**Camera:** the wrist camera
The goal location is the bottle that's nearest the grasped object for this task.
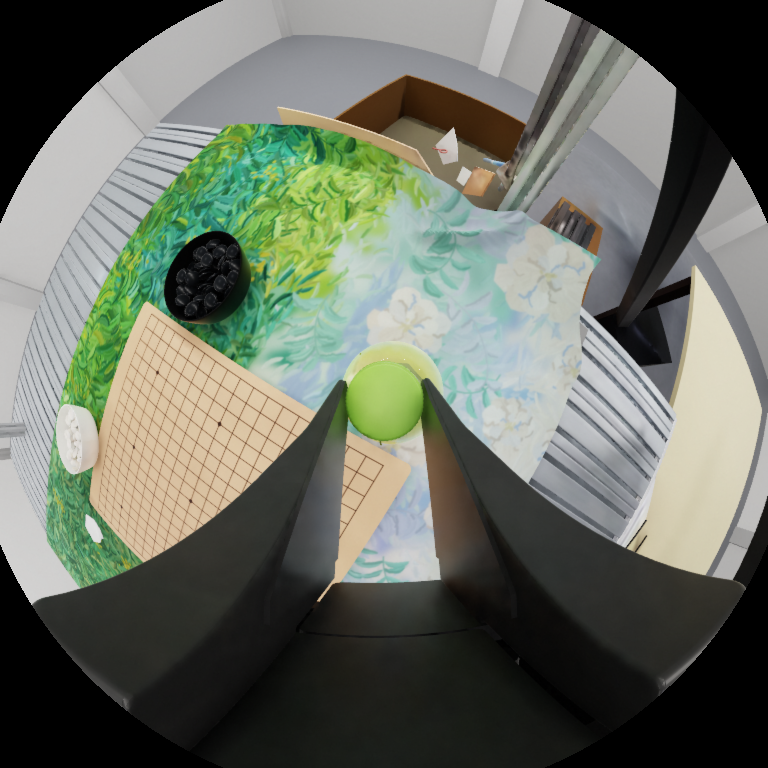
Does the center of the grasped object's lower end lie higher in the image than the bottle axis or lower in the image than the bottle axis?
Lower
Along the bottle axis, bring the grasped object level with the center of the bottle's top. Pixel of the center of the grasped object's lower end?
(384, 399)
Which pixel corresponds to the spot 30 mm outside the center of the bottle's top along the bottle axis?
(399, 388)
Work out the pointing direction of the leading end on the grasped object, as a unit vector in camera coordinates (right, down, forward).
[-0.01, -0.02, 1.00]
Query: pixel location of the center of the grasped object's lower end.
(384, 399)
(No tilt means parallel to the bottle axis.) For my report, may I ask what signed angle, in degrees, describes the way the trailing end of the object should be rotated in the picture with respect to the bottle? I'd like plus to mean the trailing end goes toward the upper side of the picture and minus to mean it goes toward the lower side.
+4°
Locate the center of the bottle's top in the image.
(395, 390)
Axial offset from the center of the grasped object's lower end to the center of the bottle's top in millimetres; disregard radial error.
Unclear when looking along the axis: roughly 0 to 14 mm. A look from the side would settle it.
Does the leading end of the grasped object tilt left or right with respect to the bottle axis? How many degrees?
0 degrees
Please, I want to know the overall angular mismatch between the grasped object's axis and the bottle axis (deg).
4 degrees
